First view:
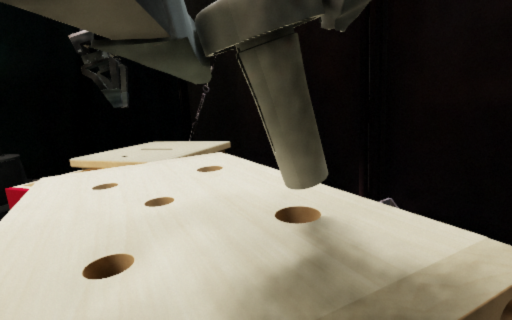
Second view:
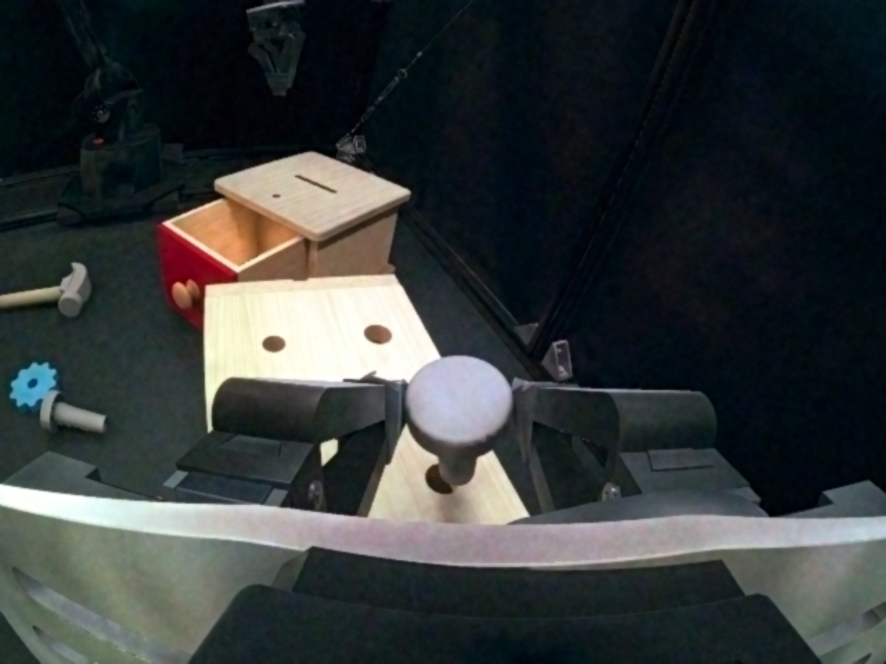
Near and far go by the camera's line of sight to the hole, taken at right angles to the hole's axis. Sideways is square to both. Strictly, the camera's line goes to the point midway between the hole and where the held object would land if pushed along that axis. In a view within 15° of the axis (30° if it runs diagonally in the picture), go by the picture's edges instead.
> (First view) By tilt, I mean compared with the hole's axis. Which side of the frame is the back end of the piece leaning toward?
Left
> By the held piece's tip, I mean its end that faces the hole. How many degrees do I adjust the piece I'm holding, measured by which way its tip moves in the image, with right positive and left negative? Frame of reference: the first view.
-13°
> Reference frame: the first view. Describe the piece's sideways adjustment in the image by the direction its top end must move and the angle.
Right, 13°
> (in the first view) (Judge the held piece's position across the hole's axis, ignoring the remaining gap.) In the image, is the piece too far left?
No
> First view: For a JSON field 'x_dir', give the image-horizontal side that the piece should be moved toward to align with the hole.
left
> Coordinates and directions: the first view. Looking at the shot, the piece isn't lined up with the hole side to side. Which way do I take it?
Left
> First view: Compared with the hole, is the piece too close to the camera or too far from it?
Too close
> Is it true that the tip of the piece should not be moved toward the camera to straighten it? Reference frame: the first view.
No
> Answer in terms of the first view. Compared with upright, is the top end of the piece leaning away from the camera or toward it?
toward
